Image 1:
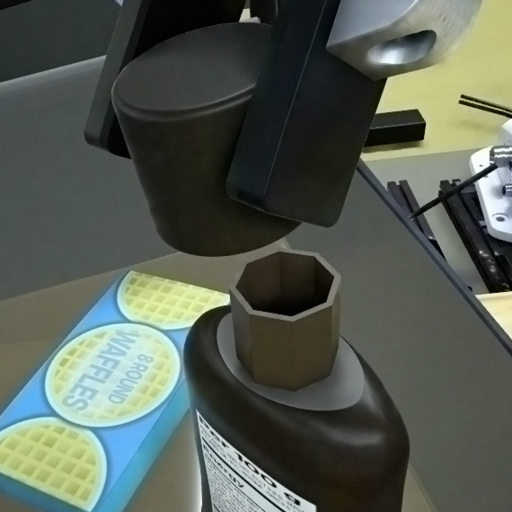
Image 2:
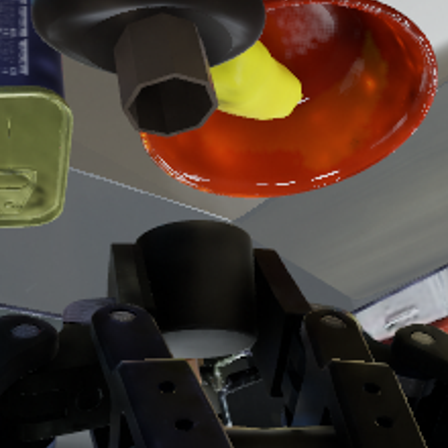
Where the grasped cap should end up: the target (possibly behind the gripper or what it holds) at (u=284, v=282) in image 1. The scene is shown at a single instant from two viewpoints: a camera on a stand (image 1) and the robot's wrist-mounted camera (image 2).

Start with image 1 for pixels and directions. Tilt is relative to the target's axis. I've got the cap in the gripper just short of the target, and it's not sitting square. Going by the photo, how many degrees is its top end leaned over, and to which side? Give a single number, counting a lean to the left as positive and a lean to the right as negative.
8°
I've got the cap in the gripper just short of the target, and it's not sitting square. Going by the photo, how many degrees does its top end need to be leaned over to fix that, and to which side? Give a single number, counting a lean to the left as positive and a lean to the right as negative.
-8°
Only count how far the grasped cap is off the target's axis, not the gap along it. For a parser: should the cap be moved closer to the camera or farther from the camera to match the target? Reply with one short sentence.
It should be moved farther from the camera.
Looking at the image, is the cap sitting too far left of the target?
Yes
